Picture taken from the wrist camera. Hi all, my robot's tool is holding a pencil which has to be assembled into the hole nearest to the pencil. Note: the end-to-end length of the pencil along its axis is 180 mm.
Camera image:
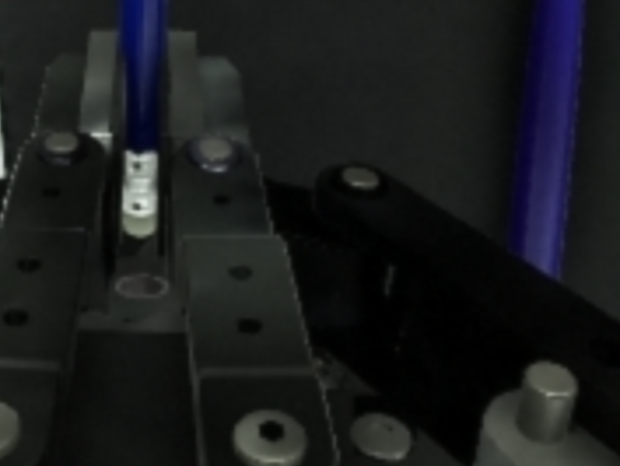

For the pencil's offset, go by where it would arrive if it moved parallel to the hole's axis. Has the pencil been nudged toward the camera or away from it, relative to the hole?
Toward it
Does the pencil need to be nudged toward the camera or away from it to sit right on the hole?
Away from it
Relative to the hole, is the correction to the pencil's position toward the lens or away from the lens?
Away from the lens
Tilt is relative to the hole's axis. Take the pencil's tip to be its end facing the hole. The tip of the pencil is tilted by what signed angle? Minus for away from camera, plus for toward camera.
-8°
